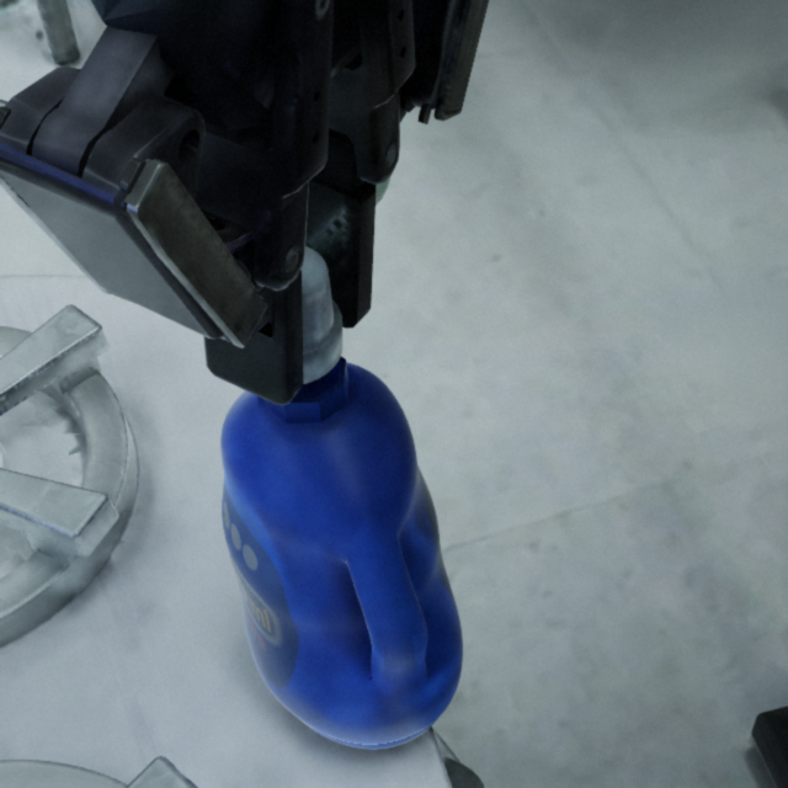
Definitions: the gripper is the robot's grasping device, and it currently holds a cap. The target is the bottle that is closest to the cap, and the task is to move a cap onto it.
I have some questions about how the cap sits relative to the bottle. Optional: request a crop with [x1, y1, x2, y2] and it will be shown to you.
[230, 250, 450, 470]
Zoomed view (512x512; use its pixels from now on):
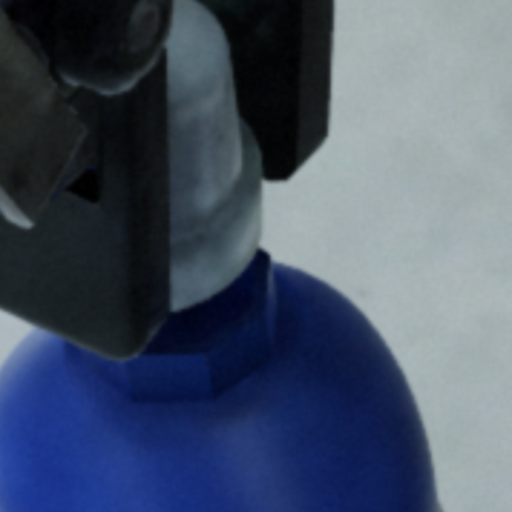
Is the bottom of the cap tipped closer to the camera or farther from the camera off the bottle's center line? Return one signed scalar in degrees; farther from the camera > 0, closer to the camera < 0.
1
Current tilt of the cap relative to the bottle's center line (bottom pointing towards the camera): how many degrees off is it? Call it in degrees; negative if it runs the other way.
-1
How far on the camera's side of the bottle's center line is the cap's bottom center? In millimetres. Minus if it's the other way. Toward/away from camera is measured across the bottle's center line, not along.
-3.6
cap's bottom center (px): (133,229)
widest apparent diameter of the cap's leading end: 259 px
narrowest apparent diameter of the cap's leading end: 181 px
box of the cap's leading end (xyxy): [3, 140, 262, 321]
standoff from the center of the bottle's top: 4.7 mm
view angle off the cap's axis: 45 deg
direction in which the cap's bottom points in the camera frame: [-0.02, 0.69, 0.73]
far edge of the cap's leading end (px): (118,140)
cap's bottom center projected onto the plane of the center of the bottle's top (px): (139,263)
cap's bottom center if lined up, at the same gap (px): (166,249)
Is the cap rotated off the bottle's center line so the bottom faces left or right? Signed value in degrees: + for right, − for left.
-6
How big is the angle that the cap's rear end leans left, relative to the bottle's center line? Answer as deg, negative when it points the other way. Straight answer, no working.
-6
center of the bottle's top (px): (172,284)
